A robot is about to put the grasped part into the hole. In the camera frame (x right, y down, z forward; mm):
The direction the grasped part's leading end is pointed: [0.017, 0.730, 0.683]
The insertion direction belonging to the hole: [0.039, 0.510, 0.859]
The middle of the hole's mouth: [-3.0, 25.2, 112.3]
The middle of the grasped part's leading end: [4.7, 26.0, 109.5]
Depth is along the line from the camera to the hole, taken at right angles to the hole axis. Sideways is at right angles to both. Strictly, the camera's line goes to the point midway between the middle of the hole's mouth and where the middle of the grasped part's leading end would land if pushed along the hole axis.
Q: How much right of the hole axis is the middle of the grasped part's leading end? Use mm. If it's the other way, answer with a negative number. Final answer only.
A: 7.5
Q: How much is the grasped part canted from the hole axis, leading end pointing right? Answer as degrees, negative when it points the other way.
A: -3
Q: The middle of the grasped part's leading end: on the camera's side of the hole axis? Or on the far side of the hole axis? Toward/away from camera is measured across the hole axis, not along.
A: camera's side
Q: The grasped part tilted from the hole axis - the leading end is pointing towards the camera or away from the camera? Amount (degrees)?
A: 16° towards
